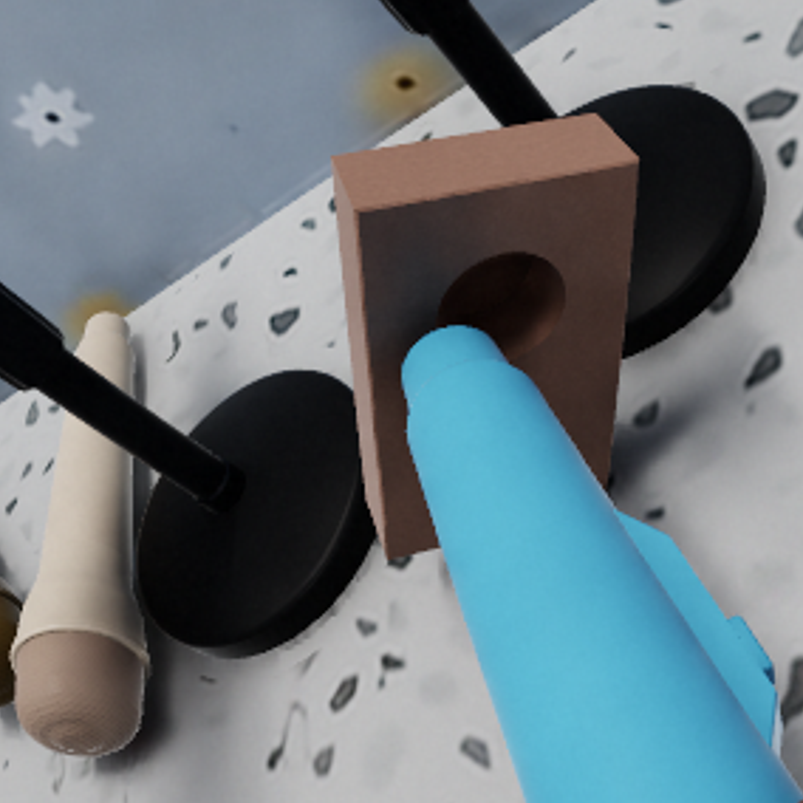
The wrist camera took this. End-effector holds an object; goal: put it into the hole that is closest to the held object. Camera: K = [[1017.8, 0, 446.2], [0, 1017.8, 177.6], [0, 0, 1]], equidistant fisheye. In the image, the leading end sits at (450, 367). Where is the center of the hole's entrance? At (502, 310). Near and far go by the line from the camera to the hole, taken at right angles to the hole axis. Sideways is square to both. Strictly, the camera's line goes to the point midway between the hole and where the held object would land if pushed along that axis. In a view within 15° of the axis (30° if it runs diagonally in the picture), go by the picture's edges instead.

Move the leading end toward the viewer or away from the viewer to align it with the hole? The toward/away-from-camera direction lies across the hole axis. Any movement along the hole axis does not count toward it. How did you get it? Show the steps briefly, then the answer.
Leading end at (450, 367), hole at (502, 310)
Gap along the axis ≈ 6.0 mm
Pushed straight in, it lands at (442, 350)
Its miss has a component of 8.0 px away from the viewer
Scale that way ≈ 3.25 px/mm
Offset = 8.0 / 3.25 = 2.5 mm
Answer: Toward
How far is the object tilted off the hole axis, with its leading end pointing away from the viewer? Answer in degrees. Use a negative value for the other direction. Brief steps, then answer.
Leading end at (450, 367)
50 mm back along its center line: (515, 504)
If it were straight, that would be at (527, 528)
The difference has a component of 24.0 px toward the viewer
At about 3.22 px/mm, that's 24.0 / 3.22 = 7.5 mm
Its rear end leans asin(7.5 / 50) = 9° that way, so its leading end points away from the viewer
Answer: 9
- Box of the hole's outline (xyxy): [436, 252, 565, 364]
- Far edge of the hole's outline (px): (523, 354)
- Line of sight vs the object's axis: 35 deg
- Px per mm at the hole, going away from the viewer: 3.3
